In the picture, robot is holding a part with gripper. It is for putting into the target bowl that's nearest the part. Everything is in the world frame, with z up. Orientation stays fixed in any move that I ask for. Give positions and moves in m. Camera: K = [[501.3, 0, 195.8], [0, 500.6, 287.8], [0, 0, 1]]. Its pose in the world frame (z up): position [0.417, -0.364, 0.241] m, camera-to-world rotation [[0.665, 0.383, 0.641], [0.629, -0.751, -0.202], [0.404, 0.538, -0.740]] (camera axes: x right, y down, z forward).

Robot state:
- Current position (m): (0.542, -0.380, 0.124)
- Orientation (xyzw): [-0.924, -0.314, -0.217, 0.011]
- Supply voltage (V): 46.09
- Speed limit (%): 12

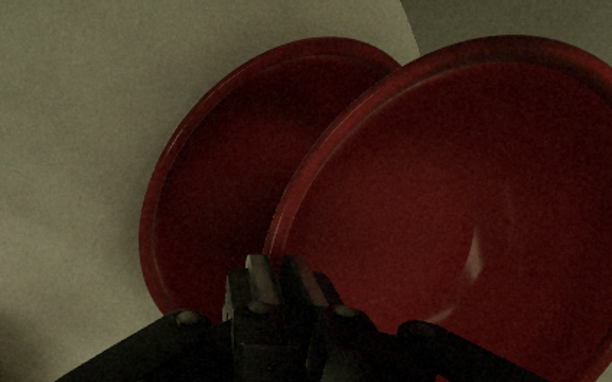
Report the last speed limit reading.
12%

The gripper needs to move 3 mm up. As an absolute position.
(0.542, -0.380, 0.127)

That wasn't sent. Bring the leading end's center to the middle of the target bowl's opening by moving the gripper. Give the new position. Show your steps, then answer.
Now at (0.542, -0.380, 0.124)
Move by (-0.024, -0.017, -0.034)
x: 0.542 - 0.024 = 0.518
y: -0.380 - 0.017 = -0.397
z: 0.124 - 0.034 = 0.090
So: (0.518, -0.397, 0.090)
